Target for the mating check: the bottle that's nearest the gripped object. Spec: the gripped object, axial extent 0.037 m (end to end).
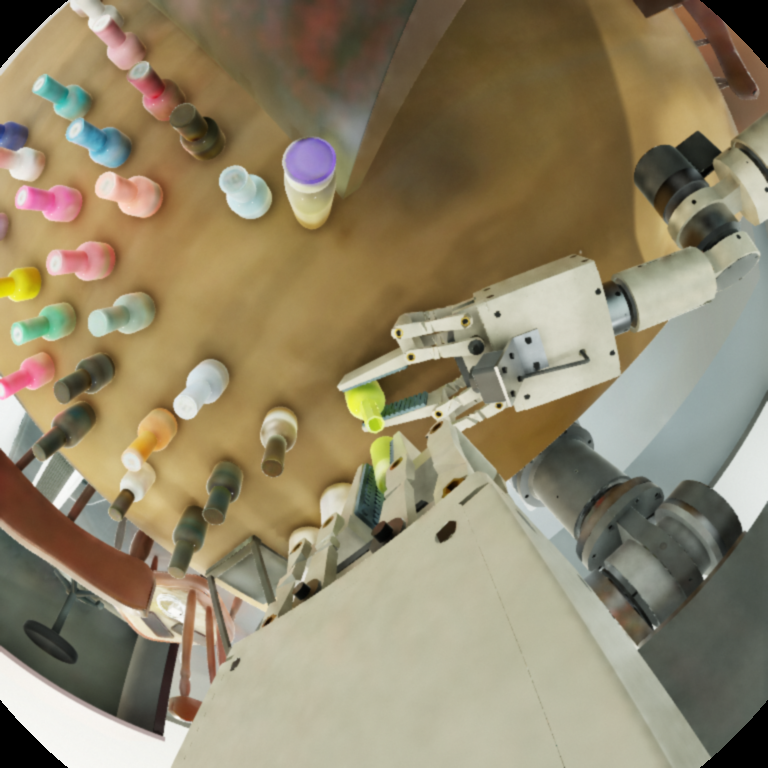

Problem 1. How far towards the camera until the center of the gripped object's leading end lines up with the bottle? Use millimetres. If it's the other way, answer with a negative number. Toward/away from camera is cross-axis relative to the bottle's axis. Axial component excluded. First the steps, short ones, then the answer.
Leading end at (384, 449), bottle at (375, 424)
Gap along the axis ≈ 33.3 mm
Pushed straight on, it lands at (375, 424)
Its miss has a component of 0.5 px nearer to the camera
Scale that way ≈ 1.36 px/mm
Offset = 0.5 / 1.36 = 0.4 mm
=> -0.4
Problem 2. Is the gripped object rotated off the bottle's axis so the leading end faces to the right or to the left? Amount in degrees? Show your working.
Leading end at (384, 449)
10 mm back along its center line: (387, 457)
If it were straight, that would be at (388, 458)
The difference has a component of 0.8 px to the left
At about 1.85 px/mm, that's 0.8 / 1.85 = 0.4 mm
Its back end leans asin(0.4 / 10) = 2° that way, so its leading end points to the right
=> Right, 2 degrees
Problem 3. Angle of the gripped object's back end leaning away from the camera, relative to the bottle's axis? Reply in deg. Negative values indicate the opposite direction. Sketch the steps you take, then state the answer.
If it were straight, the gripped object would be seen about 32° from end-on
It's seen about 27° from end-on
Its back end leans 32 - 27 = 5° nearer to the camera, so its leading end points further from the camera
=> -5
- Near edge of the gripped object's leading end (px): (380, 436)
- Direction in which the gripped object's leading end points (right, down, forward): [-0.12, -0.26, 0.96]
